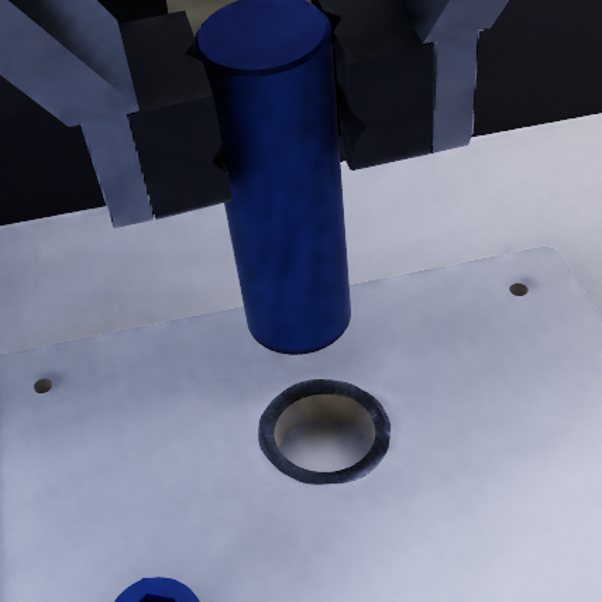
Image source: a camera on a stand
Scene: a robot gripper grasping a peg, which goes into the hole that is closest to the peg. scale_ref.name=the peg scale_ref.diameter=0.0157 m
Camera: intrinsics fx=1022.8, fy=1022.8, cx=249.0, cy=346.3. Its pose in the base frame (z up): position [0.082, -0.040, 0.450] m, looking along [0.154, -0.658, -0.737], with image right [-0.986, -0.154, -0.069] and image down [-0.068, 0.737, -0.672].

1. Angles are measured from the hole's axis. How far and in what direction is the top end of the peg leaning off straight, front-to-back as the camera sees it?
2.6° toward the camera
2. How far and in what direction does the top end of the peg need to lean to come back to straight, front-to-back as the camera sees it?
2.6° away from the camera
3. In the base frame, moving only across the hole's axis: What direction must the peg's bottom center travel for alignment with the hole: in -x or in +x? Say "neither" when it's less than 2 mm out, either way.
-x
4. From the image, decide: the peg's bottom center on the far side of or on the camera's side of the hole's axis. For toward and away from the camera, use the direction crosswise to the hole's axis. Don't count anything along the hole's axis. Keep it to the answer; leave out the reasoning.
far side
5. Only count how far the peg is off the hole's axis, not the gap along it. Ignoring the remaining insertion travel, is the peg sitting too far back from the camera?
Yes.
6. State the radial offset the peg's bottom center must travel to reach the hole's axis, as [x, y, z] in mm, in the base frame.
[-3.5, 0.2, 0.0]
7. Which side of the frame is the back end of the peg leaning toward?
Left
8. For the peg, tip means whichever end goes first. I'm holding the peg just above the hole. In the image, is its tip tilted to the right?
Yes
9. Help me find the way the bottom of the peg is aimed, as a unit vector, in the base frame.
[-0.05, -0.05, -1.00]
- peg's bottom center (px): (298,316)
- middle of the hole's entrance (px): (324,430)
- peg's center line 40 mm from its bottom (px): (270,97)
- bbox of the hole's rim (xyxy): [273, 391, 375, 472]
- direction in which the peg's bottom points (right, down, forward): [0.12, 0.64, 0.76]
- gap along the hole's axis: 27 mm
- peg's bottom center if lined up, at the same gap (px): (321,318)
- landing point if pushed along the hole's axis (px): (304,427)
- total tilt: 4.0°
